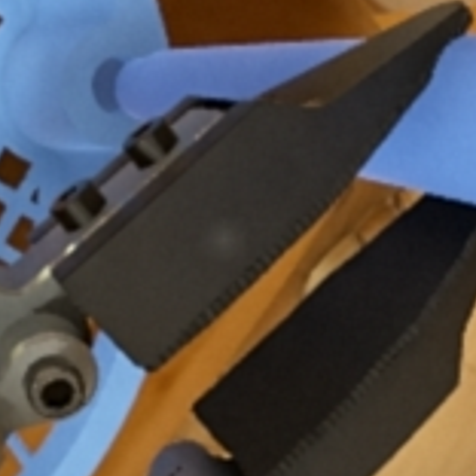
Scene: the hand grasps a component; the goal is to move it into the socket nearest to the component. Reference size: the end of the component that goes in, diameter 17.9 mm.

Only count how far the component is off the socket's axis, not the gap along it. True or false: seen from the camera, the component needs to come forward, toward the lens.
True

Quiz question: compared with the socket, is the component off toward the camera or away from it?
Away from it

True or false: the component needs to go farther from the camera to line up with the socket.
False

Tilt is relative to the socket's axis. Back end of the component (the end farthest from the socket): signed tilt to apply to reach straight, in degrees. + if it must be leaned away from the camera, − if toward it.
6°
